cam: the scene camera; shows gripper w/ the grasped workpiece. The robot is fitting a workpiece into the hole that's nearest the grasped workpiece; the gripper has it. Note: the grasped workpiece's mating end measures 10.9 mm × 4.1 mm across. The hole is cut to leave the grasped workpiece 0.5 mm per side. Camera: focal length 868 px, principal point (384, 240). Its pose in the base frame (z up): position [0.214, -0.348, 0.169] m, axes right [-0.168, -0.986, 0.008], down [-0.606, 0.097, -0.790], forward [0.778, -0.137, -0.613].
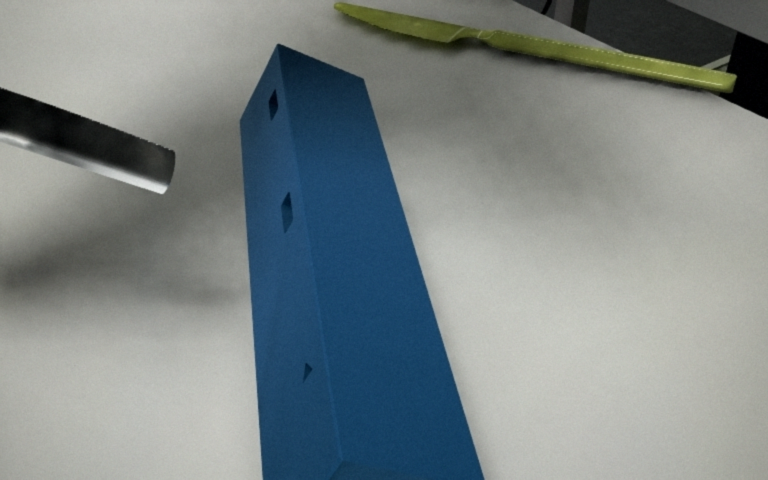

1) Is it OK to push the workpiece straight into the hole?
No. Twist the workpiece 24.1° counterclockwise, as seen from its tail end. Then guide it straight in.

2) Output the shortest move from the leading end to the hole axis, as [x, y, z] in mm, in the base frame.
[0.1, 0.2, -0.4]

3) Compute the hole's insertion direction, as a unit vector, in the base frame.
[0.00, -0.88, -0.47]

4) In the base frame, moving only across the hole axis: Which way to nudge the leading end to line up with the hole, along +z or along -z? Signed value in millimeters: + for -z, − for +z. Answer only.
+0.4

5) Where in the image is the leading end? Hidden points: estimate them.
(171, 173)

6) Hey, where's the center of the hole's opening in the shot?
(286, 212)

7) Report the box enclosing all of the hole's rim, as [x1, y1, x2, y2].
[280, 190, 293, 235]

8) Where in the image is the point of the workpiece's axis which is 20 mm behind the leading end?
(80, 143)

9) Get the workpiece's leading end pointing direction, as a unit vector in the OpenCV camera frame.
[0.87, 0.28, 0.39]

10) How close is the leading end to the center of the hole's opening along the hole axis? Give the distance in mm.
28.1 mm

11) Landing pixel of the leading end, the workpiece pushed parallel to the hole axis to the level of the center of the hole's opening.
(287, 211)
